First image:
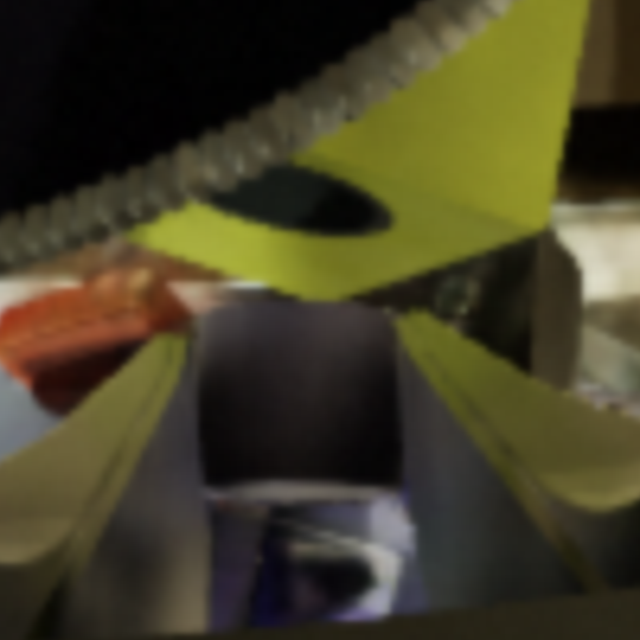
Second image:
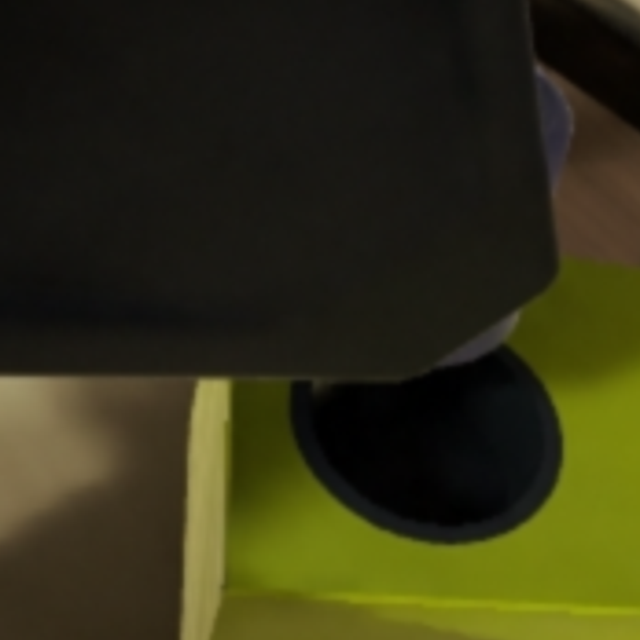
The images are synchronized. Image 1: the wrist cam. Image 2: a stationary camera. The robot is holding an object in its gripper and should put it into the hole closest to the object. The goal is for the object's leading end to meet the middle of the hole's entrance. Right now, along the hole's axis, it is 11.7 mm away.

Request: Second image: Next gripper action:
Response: Tilt the object's back end 7.6° right and 9.2° towards the camera, pivoting on its leading end. Move the object 7 mm right and 1 mm towards the camera. Then push it straight in.
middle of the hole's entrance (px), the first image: [274, 195]
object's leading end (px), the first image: [301, 321]
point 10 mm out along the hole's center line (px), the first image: [249, 301]
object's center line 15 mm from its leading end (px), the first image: [298, 495]
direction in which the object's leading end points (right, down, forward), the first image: [0.02, -0.94, 0.33]
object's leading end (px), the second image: [392, 281]
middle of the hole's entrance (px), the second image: [430, 419]
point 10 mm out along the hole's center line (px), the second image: [468, 341]
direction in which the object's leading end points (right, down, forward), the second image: [-0.22, 0.67, 0.71]
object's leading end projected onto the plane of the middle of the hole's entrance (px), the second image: [355, 379]
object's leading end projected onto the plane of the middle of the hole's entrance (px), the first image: [330, 194]
